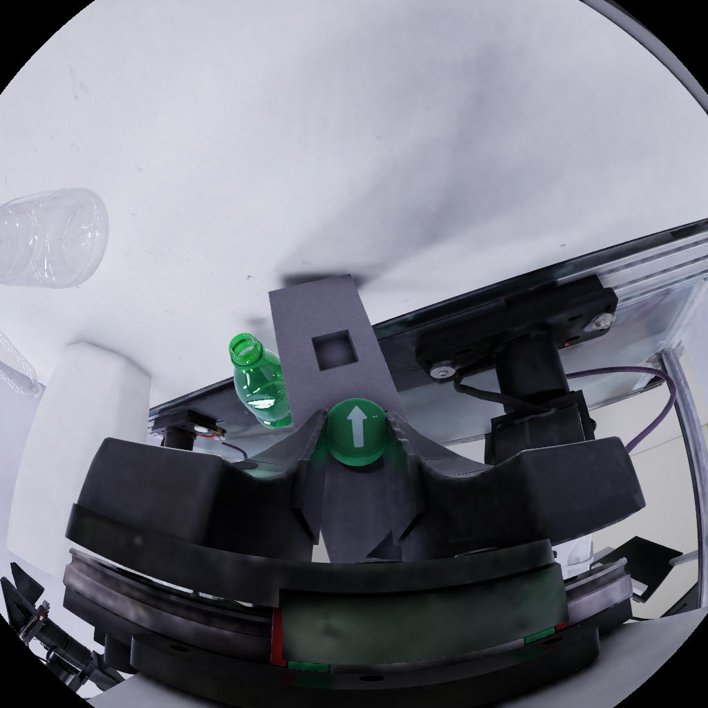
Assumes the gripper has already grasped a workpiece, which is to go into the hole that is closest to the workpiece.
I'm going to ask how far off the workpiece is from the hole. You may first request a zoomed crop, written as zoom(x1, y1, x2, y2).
zoom(290, 370, 440, 520)
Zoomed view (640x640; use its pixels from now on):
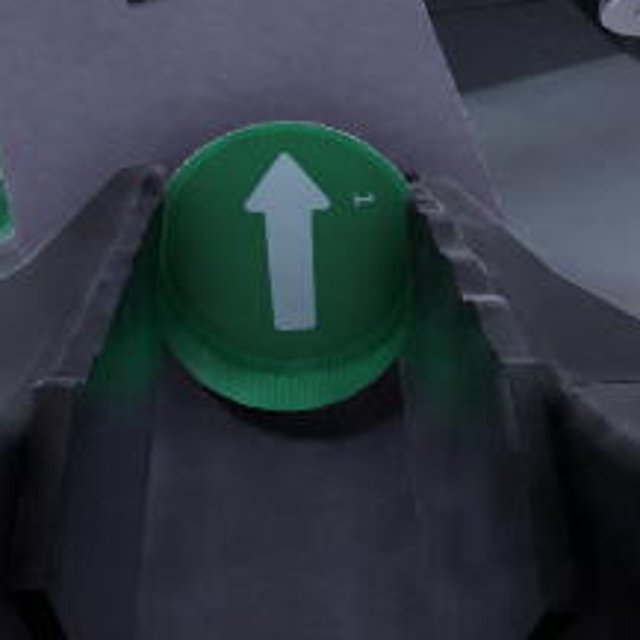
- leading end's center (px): (286, 283)
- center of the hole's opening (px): (313, 306)
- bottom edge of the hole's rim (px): (315, 440)
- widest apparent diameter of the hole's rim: 272 px
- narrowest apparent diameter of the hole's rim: 260 px
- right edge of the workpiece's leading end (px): (418, 283)
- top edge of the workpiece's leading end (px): (285, 165)
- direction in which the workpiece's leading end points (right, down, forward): [-0.02, 0.59, 0.81]
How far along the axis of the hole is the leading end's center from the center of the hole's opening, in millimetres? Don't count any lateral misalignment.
Hard to tell from nearly end-on: about 9 to 26 mm. A side view would help.
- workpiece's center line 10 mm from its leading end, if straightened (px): (288, 260)
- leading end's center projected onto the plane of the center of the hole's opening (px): (283, 316)
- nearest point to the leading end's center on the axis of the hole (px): (319, 273)
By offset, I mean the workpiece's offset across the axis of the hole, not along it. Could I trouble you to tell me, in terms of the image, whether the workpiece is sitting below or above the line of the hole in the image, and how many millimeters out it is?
Below, 1.2 mm
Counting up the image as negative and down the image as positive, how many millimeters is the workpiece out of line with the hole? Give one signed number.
+1.2 mm
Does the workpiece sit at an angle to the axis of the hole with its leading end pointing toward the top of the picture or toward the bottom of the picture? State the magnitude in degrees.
down, 6°
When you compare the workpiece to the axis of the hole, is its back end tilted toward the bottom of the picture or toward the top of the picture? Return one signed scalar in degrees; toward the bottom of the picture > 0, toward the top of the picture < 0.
-6
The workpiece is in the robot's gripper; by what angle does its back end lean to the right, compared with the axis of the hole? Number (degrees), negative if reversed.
1
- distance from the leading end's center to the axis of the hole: 4.0 mm
